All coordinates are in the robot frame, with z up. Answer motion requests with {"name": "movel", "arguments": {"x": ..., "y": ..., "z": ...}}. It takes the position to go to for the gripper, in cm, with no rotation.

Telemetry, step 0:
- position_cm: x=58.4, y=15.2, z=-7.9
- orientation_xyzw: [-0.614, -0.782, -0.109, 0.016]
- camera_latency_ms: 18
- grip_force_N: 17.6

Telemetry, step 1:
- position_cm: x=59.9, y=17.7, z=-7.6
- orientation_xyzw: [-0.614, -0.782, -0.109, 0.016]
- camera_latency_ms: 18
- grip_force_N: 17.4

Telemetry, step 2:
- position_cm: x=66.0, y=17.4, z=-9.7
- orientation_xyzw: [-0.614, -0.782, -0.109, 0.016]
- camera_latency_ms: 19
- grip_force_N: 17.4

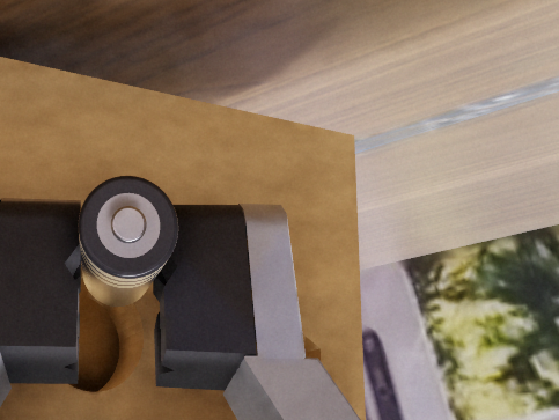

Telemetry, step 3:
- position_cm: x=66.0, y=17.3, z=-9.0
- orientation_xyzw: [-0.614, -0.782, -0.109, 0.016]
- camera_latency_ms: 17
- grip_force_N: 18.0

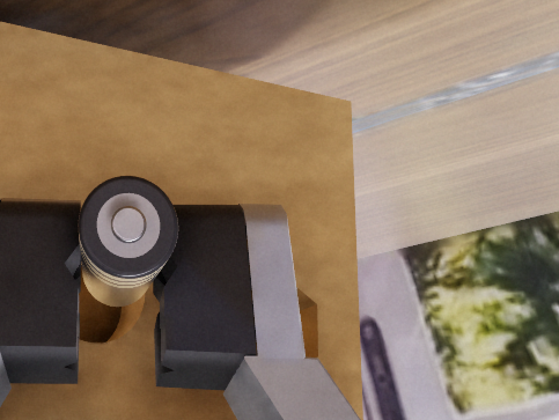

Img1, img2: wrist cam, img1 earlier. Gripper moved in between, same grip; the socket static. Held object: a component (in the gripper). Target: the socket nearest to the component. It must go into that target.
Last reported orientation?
[-0.614, -0.782, -0.109, 0.016]

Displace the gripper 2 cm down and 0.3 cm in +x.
{"name": "movel", "arguments": {"x": 66.3, "y": 17.3, "z": -11.0}}

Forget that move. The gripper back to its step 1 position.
{"name": "movel", "arguments": {"x": 59.9, "y": 17.7, "z": -7.6}}
